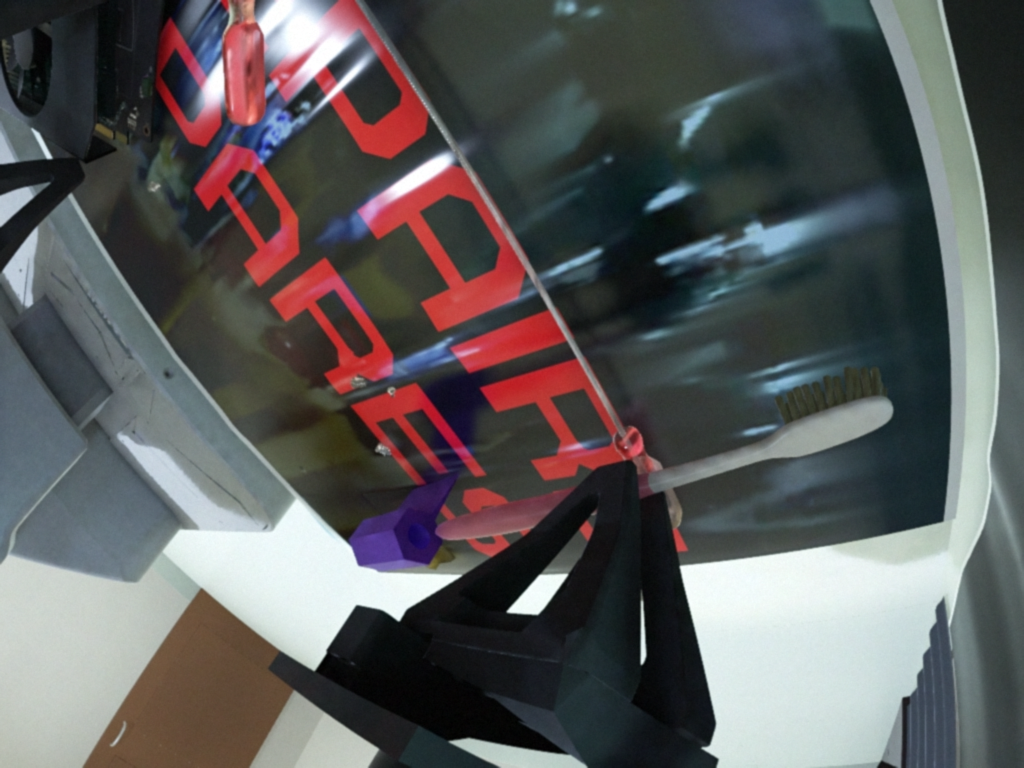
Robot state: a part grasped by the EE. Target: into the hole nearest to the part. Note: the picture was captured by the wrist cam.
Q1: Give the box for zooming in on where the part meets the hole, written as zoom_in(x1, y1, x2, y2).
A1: zoom_in(400, 490, 510, 600)
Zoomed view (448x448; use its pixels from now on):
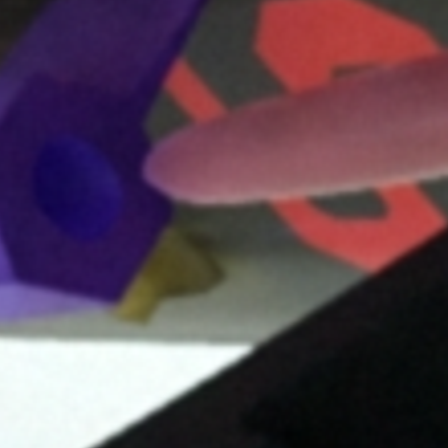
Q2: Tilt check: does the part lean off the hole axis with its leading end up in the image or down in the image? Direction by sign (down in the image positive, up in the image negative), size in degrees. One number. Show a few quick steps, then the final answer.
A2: Leading end at [153, 174]
30 mm back along its center line: [327, 137]
If it were straight, that would be at [335, 132]
The difference has a component of 3.2 px down in the image
At about 9.94 px/mm, that's 3.2 / 9.94 = 0.3 mm
Its tail end leans asin(0.3 / 30) = 1° that way, so its leading end points up in the image
Answer: -1
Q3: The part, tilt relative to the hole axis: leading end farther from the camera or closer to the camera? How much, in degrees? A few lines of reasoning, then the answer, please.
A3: If it were straight, the part would be seen about 38° from end-on
It's seen about 36° from end-on
Its tail end leans 38 - 36 = 2° closer to the camera, so its leading end points farther from the camera
Answer: 2° farther
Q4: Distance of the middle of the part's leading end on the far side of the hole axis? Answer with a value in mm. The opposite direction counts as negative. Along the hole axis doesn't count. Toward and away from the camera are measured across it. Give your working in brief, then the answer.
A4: Leading end at [153, 174], hole at [77, 188]
Gap along the axis ≈ 8.5 mm
Pushed straight in, it lands at [108, 183]
Its miss has a component of 31.1 px farther from the camera
Scale that way ≈ 7.07 px/mm
Offset = 31.1 / 7.07 = 4.4 mm
Answer: 4.4
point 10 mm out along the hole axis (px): [130, 177]
